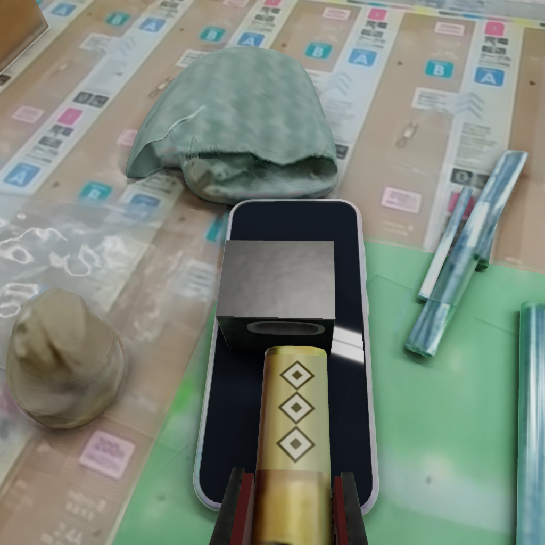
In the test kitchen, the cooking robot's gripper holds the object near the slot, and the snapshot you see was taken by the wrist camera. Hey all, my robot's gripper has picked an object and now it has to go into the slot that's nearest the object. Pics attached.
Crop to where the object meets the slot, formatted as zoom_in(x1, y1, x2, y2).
zoom_in(120, 205, 460, 545)
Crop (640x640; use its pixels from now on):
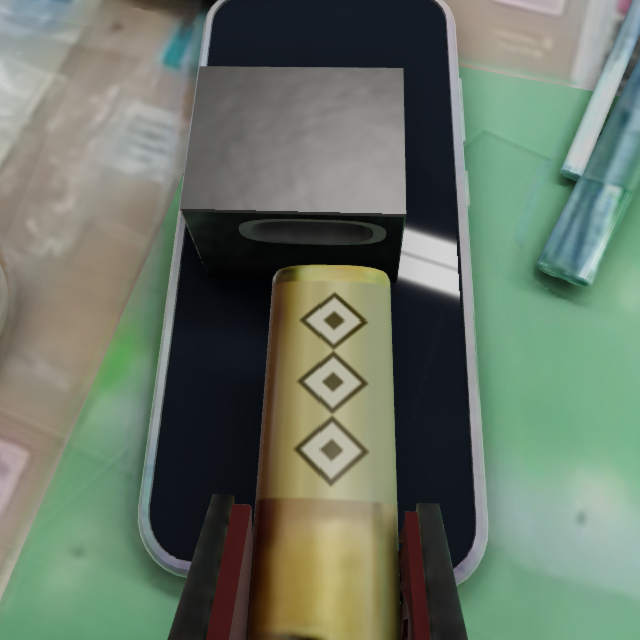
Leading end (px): (331, 274)
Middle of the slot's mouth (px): (312, 232)
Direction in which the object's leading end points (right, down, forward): [0.06, -0.74, 0.67]
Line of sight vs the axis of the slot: 66.2°
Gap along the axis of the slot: 12.1 mm
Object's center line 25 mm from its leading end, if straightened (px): (327, 397)
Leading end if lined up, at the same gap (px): (309, 284)

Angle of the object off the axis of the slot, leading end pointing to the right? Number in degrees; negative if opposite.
-0.2

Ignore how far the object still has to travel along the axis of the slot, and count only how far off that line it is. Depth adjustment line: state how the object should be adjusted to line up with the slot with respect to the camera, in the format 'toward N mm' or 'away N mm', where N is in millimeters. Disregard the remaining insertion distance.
away 6.2 mm

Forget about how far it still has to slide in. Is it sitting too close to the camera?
Yes

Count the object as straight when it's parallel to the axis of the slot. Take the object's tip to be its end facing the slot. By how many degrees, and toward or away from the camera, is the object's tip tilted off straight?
10.8 degrees, away from the camera.

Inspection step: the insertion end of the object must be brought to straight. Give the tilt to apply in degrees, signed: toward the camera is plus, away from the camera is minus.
10.8°
